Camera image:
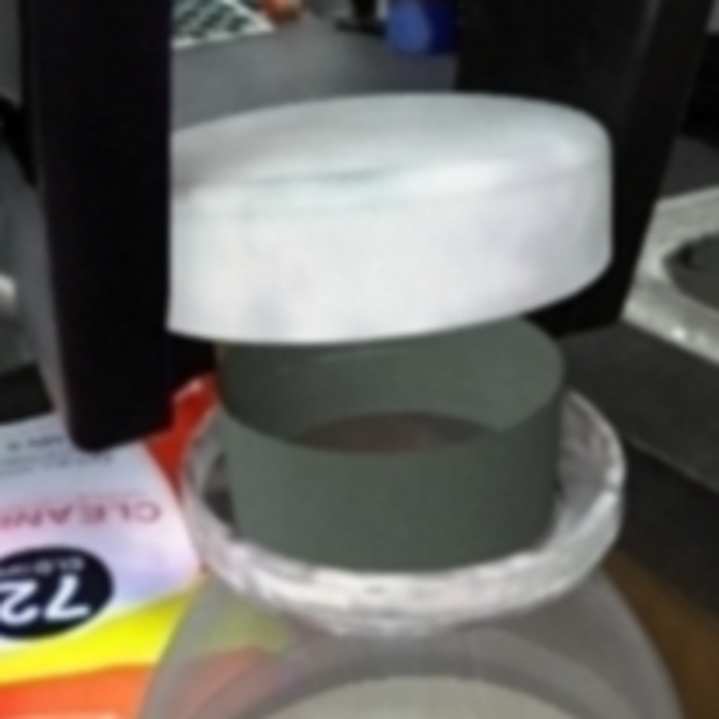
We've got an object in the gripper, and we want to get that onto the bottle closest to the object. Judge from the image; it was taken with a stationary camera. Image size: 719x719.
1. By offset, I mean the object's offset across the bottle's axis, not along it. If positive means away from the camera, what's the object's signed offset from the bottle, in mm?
+1.4 mm

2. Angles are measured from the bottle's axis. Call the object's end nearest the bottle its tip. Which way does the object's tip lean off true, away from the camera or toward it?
Toward

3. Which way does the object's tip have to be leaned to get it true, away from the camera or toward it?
Away

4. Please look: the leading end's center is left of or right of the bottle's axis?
left

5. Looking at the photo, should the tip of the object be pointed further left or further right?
It should be pointed further left.
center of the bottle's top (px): (401, 440)
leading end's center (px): (362, 254)
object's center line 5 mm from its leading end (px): (357, 188)
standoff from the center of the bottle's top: 15.1 mm
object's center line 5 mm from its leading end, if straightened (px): (359, 189)
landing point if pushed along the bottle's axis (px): (372, 432)
